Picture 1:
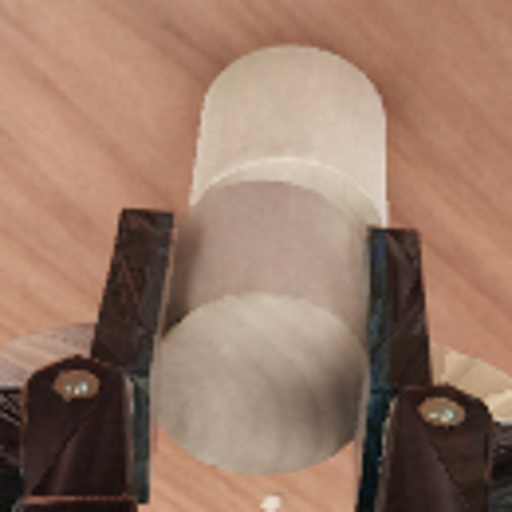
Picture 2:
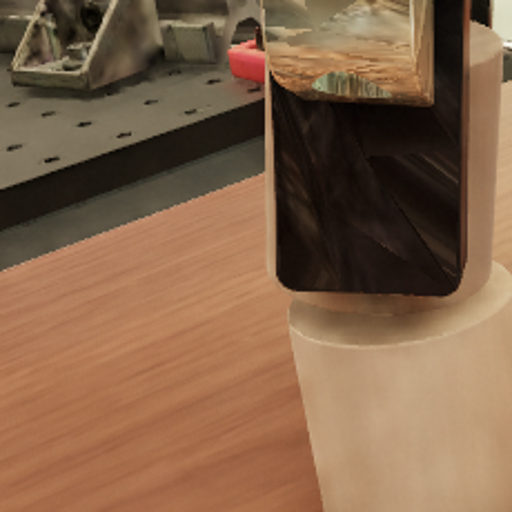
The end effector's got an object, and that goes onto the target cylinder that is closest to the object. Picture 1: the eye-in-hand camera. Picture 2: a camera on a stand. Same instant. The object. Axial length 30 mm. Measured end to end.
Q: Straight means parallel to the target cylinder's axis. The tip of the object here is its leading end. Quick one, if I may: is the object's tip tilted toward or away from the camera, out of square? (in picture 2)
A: Away
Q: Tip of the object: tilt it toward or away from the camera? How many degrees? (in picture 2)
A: Toward, 2°
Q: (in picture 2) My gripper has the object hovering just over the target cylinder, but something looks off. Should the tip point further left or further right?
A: Further right.
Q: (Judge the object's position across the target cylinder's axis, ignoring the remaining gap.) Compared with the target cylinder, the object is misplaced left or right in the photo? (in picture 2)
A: Left
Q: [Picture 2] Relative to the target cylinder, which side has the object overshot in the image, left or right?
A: Left
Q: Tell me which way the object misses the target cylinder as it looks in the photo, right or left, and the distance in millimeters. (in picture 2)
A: Left, 2.0 millimeters
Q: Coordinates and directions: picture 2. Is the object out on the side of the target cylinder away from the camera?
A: Yes
